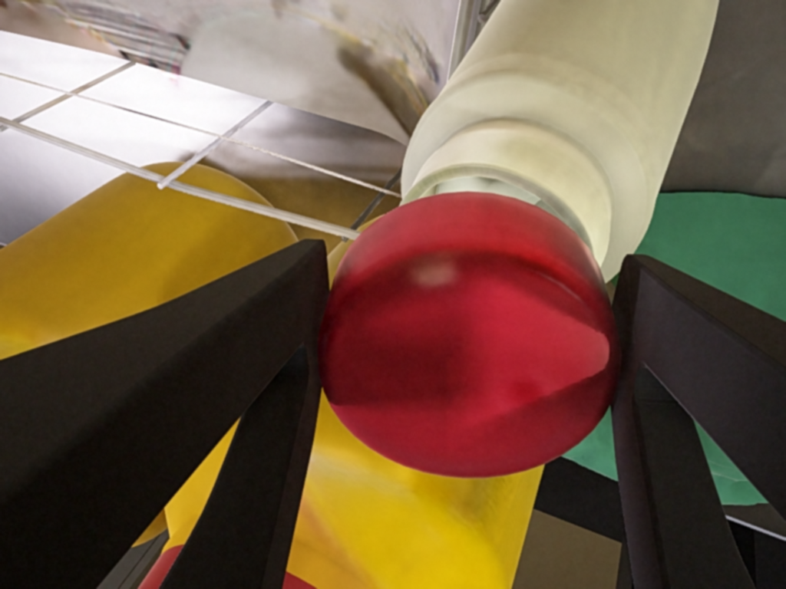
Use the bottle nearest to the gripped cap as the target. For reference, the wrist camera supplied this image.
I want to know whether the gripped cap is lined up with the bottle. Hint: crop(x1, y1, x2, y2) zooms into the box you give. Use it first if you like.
crop(210, 130, 650, 570)
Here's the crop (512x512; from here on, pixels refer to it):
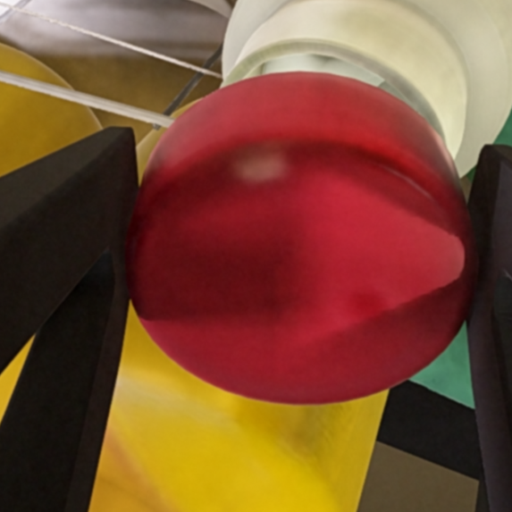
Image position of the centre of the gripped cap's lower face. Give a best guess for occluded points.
(297, 215)
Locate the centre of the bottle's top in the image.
(320, 154)
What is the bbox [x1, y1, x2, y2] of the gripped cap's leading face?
[140, 70, 461, 331]
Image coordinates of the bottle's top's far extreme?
(279, 236)
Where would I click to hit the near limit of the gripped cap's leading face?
(360, 78)
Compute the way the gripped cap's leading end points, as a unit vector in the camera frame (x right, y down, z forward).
[0.10, -0.55, 0.83]
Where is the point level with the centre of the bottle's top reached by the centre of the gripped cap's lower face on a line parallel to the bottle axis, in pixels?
(326, 157)
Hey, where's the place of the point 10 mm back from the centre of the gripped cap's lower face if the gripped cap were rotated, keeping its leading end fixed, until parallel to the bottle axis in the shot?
(271, 267)
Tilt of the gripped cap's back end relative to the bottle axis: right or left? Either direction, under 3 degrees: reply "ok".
right
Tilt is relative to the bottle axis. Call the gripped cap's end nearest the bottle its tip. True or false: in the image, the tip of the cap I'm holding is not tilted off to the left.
False
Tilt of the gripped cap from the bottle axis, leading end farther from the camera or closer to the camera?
farther
